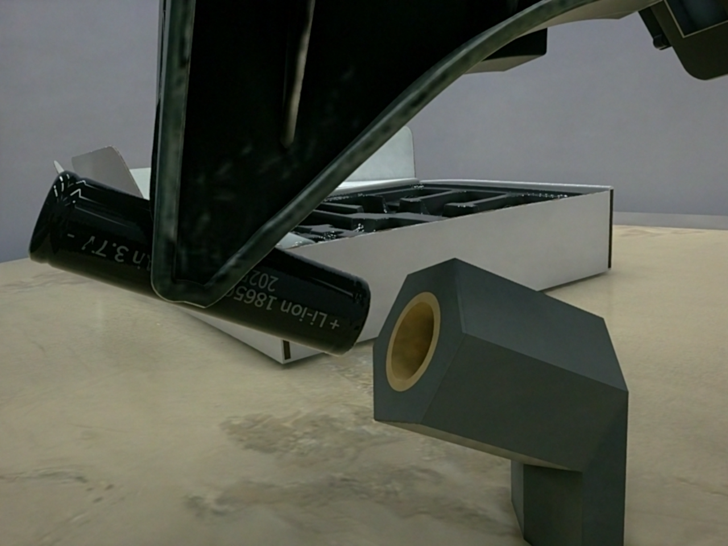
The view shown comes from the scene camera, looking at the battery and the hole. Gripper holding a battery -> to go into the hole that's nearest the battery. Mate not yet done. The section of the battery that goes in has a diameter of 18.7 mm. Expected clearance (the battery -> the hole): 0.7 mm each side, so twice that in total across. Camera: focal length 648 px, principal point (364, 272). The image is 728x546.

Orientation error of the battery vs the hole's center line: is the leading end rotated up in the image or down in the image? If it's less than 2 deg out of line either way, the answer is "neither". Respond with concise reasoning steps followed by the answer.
Leading end at (355, 318)
50 mm back along its center line: (133, 241)
If it were straight, that would be at (133, 242)
The difference has a component of 1.3 px up in the image
At about 5.05 px/mm, that's 1.3 / 5.05 = 0.3 mm
Its back end leans asin(0.3 / 50) = 0° that way
Final answer: neither
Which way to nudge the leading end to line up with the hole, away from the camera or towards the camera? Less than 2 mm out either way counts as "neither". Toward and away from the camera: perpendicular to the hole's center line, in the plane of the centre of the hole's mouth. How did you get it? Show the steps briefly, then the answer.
Leading end at (355, 318), hole at (411, 340)
Gap along the axis ≈ 18.4 mm
Pushed straight in, it lands at (424, 342)
Its miss has a component of 12.5 px towards the camera
Scale that way ≈ 1.88 px/mm
Offset = 12.5 / 1.88 = 6.6 mm
Final answer: away
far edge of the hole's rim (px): (395, 335)
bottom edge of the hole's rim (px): (398, 380)
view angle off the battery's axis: 69 deg
